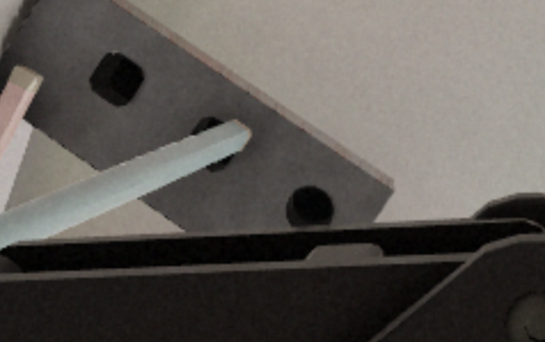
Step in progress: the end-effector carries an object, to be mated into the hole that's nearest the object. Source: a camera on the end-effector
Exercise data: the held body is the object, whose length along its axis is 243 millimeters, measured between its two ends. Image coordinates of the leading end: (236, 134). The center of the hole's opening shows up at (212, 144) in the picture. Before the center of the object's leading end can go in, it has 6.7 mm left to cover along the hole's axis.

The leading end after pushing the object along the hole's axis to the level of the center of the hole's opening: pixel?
(239, 133)
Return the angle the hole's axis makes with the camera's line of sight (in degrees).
8°
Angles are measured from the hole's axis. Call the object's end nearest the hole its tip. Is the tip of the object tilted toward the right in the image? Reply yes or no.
yes
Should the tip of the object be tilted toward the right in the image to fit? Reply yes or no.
no
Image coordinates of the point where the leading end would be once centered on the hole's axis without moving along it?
(208, 145)
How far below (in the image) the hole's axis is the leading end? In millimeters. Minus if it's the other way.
-3
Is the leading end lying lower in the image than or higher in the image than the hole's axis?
higher
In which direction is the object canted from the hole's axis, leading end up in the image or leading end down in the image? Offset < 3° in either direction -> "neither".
neither
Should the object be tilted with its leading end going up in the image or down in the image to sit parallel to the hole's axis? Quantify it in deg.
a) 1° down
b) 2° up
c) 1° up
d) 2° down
d
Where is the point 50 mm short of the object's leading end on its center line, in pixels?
(186, 156)
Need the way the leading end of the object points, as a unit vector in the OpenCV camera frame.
[0.19, -0.01, 0.98]
